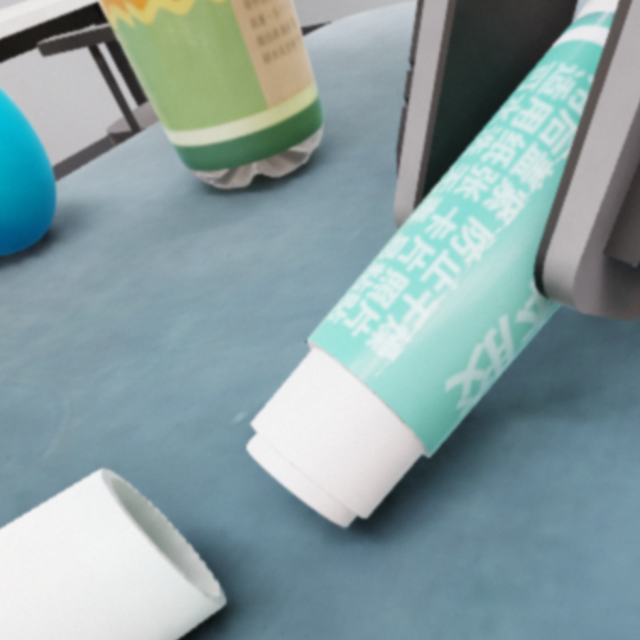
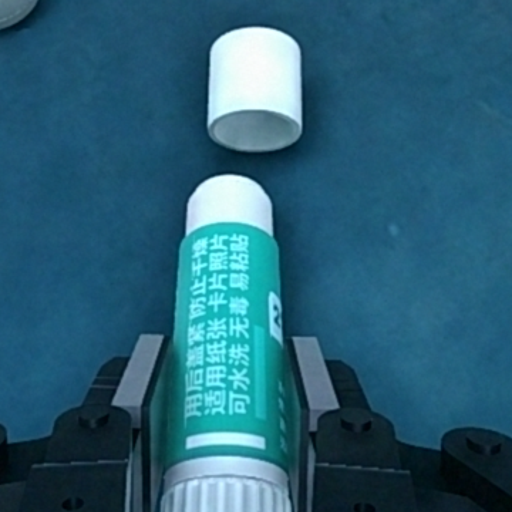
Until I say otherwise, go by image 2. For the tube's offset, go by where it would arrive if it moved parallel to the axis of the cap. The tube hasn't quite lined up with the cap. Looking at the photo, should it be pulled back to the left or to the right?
It should be pulled back to the right.
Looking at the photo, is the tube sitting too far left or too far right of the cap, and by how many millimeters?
Too far left, 6.2 mm
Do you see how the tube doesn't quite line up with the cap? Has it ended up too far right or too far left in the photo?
It's ended up too far left.
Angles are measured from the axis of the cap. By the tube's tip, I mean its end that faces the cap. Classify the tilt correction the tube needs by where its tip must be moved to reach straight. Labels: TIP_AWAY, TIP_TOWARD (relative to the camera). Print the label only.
TIP_TOWARD
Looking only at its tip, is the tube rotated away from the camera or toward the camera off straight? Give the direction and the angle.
Away from the camera, 19°
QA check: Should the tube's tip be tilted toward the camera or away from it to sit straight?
The tip should be tilted 19° toward the camera.
